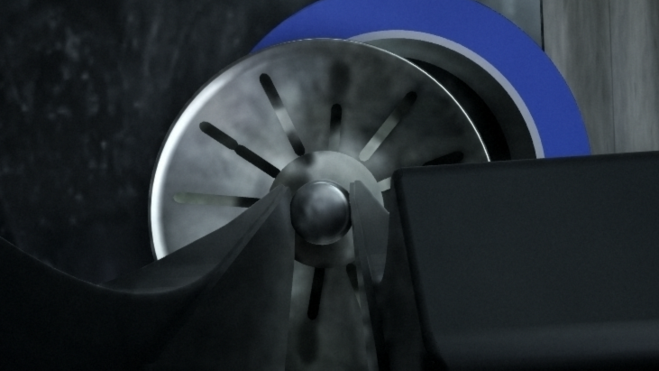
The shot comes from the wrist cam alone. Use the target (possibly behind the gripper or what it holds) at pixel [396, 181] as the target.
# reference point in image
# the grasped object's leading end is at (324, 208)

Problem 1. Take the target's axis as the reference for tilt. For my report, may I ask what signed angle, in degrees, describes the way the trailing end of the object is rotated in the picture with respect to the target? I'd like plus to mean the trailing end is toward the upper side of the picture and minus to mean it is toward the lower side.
-3°

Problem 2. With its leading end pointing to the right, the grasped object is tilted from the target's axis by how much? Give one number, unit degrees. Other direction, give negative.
1

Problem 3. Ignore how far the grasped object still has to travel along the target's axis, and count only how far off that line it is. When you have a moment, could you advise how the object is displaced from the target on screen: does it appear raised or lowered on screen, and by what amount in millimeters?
Lowered, 7.0 mm

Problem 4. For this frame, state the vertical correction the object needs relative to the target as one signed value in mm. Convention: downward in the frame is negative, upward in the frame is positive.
+7.0 mm

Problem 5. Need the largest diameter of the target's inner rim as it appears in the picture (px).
287 px

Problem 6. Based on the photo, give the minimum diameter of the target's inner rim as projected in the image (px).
281 px

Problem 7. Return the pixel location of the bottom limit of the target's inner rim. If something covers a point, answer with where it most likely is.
(396, 325)

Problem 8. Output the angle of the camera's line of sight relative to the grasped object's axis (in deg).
7°

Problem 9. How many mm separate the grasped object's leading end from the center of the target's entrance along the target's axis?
Hard to tell from nearly end-on: roughly 2 to 19 mm. A side view would settle it.

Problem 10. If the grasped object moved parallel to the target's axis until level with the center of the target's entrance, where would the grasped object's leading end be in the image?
(325, 207)

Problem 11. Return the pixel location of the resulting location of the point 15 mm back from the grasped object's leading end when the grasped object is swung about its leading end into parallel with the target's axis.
(323, 211)

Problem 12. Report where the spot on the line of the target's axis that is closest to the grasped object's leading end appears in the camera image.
(397, 181)
